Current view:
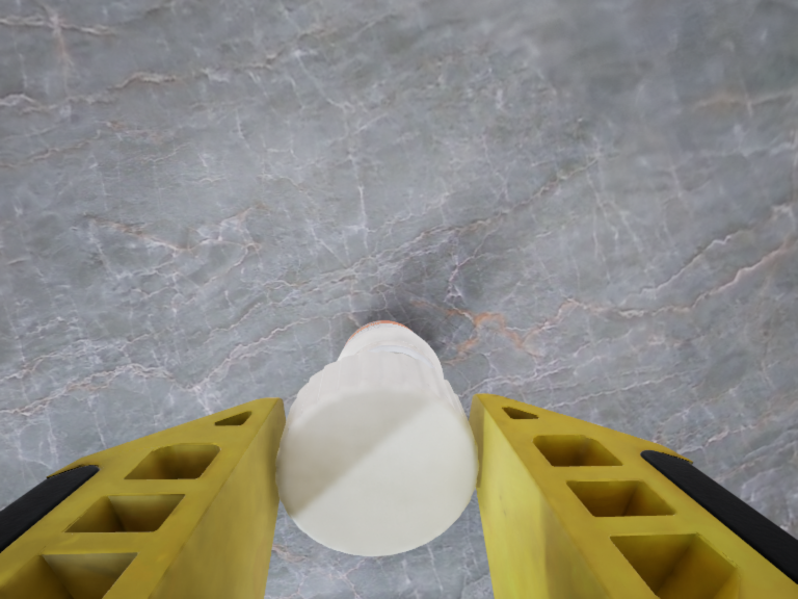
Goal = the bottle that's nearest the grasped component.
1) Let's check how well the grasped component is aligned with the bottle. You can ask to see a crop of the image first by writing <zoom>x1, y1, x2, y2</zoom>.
<zoom>220, 270, 530, 580</zoom>
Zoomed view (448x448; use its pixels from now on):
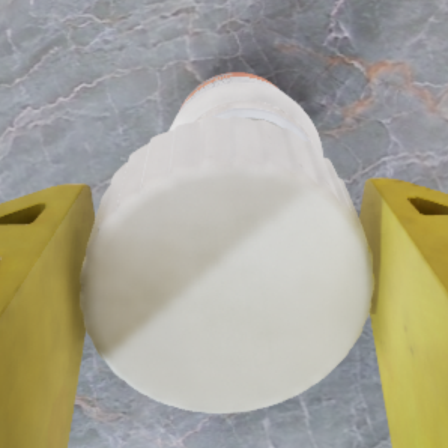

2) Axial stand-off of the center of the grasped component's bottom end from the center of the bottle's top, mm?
Can't tell exactly from nearly end-on: about 39 to 54 mm. A side view would help.
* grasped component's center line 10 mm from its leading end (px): (228,275)
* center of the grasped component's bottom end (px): (226,236)
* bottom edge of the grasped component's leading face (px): (225,344)
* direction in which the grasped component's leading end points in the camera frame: [-0.08, -0.26, 0.96]

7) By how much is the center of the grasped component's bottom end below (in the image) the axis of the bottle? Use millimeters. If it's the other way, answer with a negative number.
-1.7

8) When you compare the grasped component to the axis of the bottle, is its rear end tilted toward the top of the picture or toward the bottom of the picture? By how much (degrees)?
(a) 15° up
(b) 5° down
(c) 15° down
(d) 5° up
c
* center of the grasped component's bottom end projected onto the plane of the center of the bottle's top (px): (225,177)
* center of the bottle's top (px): (247,184)
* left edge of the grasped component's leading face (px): (95,240)
